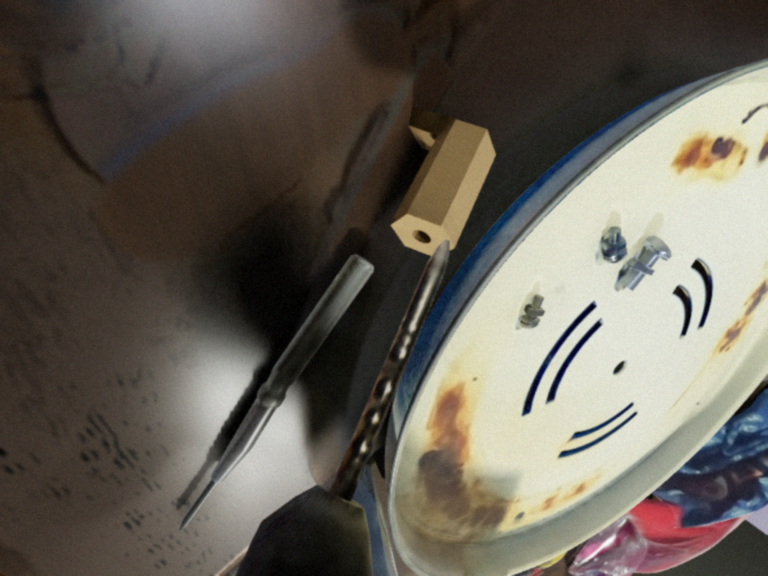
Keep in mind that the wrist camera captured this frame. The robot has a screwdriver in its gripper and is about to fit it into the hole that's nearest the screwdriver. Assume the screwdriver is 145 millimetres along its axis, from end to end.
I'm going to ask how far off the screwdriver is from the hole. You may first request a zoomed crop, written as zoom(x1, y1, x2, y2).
zoom(380, 180, 560, 360)
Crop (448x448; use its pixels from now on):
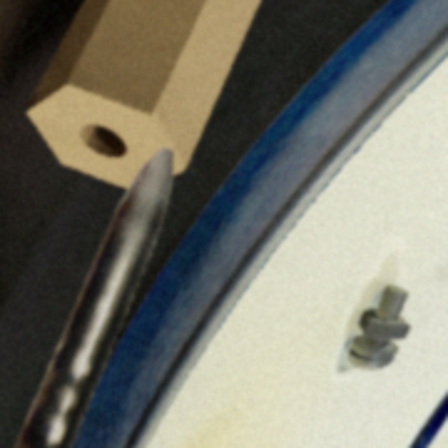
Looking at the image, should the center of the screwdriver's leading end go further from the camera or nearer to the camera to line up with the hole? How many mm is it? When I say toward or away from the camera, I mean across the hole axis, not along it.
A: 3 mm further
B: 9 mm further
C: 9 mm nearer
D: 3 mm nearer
B
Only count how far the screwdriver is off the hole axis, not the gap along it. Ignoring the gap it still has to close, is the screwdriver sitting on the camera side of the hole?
Yes
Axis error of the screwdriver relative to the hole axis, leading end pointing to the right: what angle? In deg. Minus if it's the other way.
-1
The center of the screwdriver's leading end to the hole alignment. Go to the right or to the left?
left
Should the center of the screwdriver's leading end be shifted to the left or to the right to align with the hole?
left
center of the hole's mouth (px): (103, 141)
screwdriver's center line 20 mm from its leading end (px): (80, 351)
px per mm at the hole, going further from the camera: 5.3
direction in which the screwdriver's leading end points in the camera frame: [0.40, -0.84, 0.37]
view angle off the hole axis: 59 degrees
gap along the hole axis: 4 mm
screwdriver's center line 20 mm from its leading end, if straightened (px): (76, 349)
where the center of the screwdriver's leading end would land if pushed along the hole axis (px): (182, 117)
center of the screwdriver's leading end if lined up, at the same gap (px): (87, 173)
